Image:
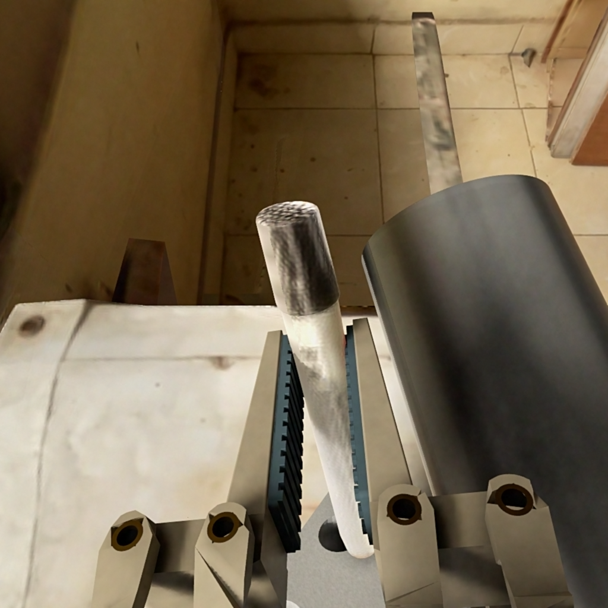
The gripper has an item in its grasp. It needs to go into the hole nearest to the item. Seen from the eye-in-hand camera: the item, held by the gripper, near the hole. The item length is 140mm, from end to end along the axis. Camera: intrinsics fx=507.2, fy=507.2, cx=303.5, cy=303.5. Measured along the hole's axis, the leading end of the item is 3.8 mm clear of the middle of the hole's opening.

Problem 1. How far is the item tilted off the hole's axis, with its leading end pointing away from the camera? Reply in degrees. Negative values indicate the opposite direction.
9
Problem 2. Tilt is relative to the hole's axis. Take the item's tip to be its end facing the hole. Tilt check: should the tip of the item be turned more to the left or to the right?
left
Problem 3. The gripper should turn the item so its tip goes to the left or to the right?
So the tip goes to the left.
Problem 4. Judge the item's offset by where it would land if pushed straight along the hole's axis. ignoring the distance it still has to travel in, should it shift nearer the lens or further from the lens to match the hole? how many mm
further from the lens, 10.1 mm
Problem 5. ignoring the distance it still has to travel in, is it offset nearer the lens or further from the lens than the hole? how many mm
nearer the lens, 10.1 mm
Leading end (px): [361, 543]
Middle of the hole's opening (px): [339, 532]
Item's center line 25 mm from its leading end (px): [353, 503]
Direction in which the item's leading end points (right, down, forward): [0.19, 0.82, 0.54]
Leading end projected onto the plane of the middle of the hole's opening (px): [363, 550]
